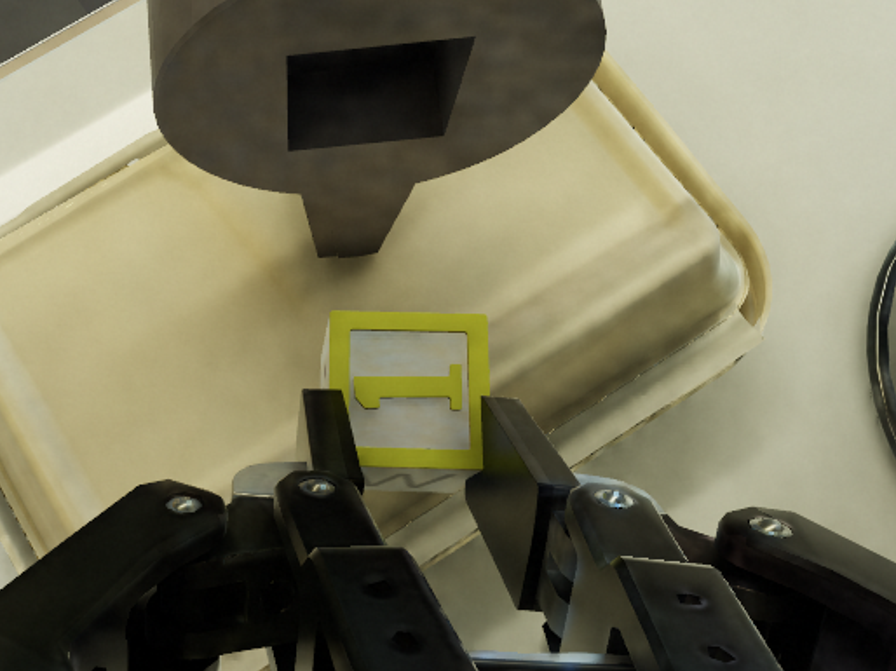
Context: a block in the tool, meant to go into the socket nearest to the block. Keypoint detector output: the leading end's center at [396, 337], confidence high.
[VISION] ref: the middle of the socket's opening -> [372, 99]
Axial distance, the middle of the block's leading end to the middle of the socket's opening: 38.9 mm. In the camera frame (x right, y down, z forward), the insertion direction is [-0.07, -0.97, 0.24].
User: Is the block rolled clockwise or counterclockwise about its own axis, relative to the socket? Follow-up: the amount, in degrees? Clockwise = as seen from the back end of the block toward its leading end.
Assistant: Clockwise, 1.7°
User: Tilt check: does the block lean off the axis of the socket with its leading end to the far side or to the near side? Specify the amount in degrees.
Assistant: Far side, 1.8°
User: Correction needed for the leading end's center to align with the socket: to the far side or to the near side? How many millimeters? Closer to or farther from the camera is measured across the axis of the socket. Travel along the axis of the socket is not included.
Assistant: Near side, 25.0 mm
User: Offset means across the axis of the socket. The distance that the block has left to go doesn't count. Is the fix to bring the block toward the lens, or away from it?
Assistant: Toward the lens, 25.0 mm.
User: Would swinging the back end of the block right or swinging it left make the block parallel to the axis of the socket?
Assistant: Right
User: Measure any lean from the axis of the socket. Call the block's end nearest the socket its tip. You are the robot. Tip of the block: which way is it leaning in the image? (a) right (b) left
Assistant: a
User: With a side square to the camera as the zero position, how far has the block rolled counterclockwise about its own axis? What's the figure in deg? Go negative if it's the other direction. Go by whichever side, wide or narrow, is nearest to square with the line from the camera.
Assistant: -7.9
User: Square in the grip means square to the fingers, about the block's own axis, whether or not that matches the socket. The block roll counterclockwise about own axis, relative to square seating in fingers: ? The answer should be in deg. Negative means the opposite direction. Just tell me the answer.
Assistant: 3.2
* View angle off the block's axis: 72.6°
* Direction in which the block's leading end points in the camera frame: [0.04, -0.97, 0.25]
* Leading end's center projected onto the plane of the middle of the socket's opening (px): [376, 161]
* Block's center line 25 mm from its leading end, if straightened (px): [411, 459]
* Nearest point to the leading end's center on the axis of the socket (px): [396, 298]
